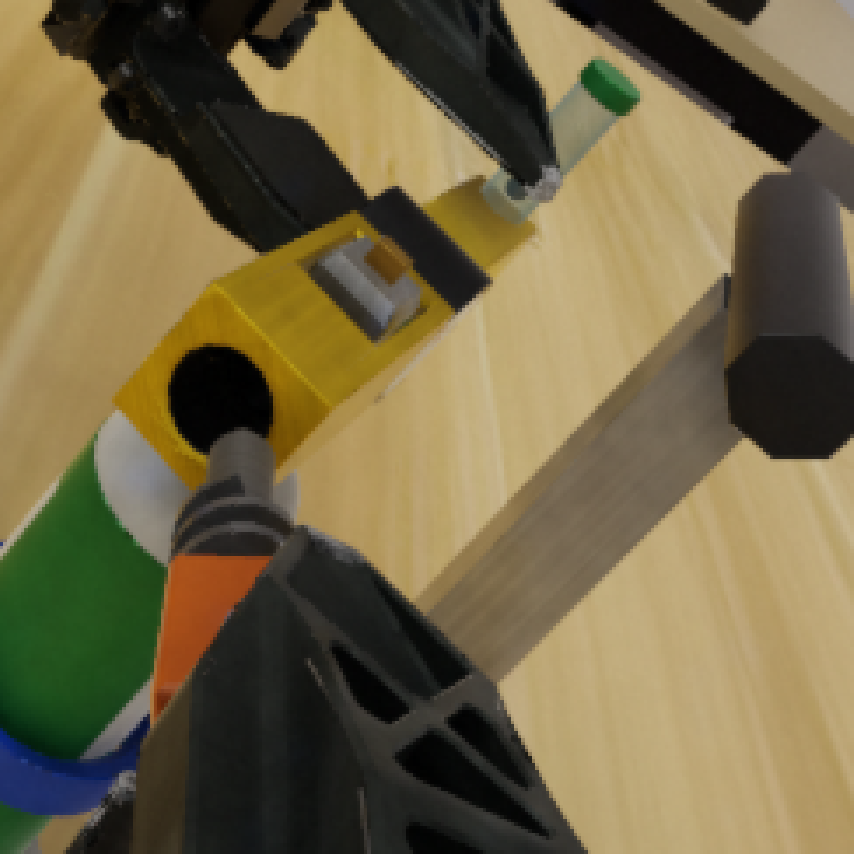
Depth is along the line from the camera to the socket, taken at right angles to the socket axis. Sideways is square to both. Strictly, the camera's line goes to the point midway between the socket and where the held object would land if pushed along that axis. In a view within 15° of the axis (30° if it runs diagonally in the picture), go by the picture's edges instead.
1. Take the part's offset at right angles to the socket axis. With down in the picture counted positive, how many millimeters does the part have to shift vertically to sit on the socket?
-4.4 mm

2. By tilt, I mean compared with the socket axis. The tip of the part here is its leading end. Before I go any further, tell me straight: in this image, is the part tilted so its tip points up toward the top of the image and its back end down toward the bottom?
Yes

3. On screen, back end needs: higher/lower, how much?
Higher, 25°

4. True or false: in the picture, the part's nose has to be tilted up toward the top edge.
False

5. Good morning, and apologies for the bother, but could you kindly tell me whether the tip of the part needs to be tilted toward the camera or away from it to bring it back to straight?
Toward

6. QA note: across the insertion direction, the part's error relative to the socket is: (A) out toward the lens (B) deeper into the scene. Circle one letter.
A

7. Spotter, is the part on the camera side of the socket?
Yes

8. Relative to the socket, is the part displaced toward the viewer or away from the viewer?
Toward the viewer
